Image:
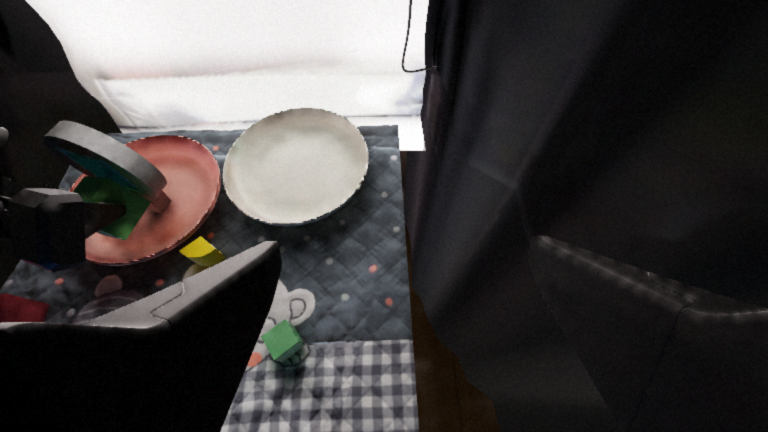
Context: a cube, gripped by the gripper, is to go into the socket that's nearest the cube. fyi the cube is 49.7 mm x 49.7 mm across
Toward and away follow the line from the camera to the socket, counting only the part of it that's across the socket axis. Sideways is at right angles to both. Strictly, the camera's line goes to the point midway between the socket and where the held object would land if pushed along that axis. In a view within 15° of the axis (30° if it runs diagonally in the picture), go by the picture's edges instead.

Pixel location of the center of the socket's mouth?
[103, 172]
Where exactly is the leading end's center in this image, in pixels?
[118, 189]
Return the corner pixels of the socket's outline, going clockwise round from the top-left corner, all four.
[64, 152], [104, 163], [138, 190], [102, 180]
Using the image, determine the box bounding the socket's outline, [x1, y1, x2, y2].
[64, 152, 138, 190]
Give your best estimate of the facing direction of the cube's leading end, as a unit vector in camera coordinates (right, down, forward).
[0.29, -0.87, 0.39]
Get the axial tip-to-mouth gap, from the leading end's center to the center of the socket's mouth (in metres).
0.0069 m
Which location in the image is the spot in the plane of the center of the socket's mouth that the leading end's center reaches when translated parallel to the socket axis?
[122, 184]
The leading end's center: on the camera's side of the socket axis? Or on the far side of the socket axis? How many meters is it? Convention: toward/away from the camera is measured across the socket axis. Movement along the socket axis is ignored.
Can't tell exactly from this view: somewhere between 0.0050 m to the camera's side and 0.0140 m to the far side. I'd look again from closer, or from another side.
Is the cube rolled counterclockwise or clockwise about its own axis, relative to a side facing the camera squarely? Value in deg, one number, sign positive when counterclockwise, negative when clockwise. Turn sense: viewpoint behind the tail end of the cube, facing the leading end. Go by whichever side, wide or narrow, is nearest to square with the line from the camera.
-22
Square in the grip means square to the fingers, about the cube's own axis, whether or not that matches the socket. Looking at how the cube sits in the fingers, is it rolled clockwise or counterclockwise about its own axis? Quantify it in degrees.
Counterclockwise, 10°
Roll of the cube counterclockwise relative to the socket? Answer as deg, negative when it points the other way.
20
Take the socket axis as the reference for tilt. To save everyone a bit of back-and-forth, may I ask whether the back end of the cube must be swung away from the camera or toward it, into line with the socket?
Toward
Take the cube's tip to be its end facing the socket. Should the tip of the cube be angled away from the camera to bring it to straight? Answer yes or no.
yes
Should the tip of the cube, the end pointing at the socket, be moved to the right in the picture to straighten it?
Yes
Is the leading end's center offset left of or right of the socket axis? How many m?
Right, 0.0207 m
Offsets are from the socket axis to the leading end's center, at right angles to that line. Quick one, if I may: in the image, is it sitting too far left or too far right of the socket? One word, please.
right
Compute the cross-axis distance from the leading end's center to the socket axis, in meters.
0.0217 m
